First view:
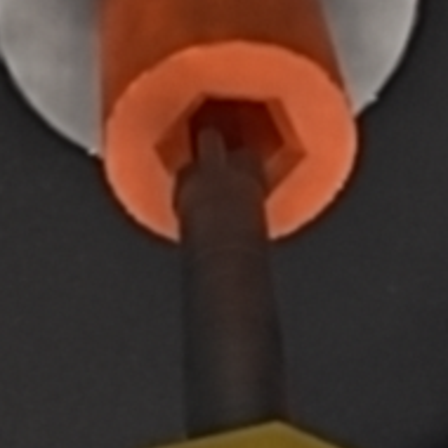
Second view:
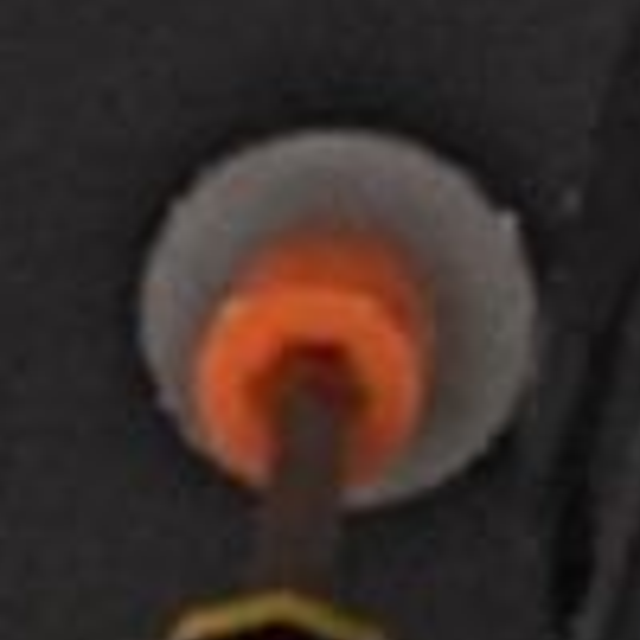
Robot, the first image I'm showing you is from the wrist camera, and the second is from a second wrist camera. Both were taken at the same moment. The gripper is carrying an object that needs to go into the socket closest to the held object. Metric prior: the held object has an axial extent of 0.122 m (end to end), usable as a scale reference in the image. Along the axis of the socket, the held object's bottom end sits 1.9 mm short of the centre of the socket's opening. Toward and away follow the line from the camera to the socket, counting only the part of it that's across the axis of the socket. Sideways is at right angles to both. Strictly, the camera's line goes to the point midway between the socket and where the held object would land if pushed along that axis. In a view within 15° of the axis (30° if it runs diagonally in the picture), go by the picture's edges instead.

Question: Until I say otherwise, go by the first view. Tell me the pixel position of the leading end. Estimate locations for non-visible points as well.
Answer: (218, 162)
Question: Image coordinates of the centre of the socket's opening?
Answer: (230, 150)
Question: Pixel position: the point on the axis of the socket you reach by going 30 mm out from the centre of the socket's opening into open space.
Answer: (260, 336)
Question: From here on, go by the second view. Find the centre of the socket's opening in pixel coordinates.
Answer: (306, 391)
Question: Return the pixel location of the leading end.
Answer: (316, 395)
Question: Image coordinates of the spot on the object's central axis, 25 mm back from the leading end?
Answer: (303, 495)
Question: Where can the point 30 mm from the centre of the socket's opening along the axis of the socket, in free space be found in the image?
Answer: (271, 471)
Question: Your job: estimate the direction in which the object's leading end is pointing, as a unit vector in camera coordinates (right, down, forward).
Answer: [0.14, -0.23, 0.96]
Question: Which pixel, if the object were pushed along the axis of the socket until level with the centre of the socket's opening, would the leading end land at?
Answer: (318, 390)
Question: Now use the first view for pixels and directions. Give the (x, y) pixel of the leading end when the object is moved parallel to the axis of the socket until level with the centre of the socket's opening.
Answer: (216, 151)
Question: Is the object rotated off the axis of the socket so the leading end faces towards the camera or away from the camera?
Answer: Away
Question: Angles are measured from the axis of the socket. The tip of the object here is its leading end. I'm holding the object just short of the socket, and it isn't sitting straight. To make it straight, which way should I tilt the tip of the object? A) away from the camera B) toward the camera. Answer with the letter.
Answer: B
